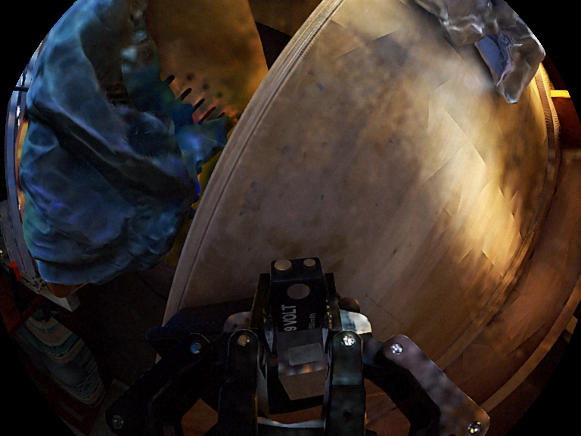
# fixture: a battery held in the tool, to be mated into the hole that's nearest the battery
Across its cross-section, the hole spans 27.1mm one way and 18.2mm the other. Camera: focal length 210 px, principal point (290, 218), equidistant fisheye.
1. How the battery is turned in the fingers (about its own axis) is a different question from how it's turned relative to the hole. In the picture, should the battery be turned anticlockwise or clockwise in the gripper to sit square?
clockwise
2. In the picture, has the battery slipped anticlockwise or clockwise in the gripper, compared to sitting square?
anticlockwise
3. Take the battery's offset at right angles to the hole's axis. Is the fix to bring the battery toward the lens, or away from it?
Away from the lens, 6.7 mm.
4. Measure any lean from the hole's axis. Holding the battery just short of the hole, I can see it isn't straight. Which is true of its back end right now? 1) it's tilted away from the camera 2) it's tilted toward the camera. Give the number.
2
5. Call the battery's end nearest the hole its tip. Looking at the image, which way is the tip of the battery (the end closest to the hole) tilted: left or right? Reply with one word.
left
